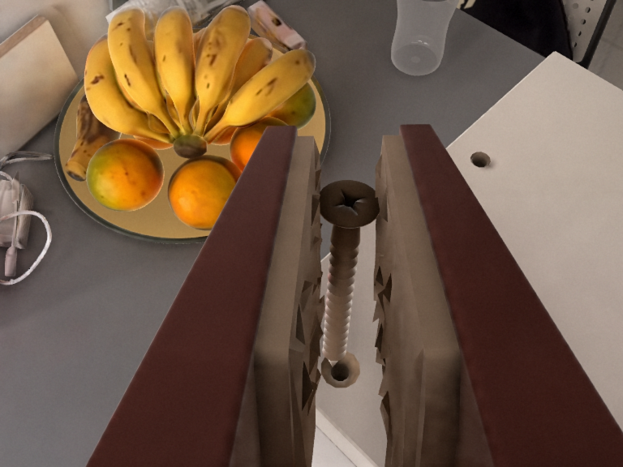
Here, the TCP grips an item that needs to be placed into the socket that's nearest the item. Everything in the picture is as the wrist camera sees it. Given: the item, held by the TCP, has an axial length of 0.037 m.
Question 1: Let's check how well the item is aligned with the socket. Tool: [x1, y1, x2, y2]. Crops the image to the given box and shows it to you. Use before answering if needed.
[180, 137, 510, 467]
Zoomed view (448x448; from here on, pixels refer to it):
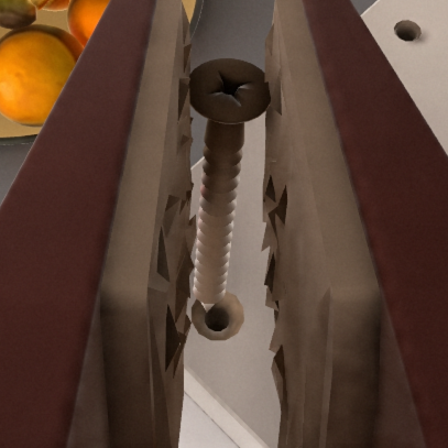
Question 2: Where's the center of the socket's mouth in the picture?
(217, 314)
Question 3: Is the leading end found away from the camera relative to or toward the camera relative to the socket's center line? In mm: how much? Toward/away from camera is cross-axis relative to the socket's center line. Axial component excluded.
Toward, 7 mm
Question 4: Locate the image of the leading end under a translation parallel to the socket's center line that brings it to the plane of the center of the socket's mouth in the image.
(202, 362)
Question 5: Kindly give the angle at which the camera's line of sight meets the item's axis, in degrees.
30 degrees
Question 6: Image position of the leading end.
(206, 312)
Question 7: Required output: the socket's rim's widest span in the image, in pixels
45 px
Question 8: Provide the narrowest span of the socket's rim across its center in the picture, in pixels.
43 px
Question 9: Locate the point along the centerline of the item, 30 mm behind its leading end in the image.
(224, 140)
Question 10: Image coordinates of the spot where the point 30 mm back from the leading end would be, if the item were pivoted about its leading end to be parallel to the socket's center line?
(216, 201)
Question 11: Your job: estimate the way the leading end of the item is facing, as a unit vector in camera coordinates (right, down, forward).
[-0.02, 0.67, 0.74]
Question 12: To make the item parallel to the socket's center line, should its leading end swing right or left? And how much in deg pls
0 degrees
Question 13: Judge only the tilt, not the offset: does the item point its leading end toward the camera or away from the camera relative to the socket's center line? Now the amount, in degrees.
Toward, 12 degrees
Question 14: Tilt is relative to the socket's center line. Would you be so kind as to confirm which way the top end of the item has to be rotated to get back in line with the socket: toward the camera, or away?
Toward
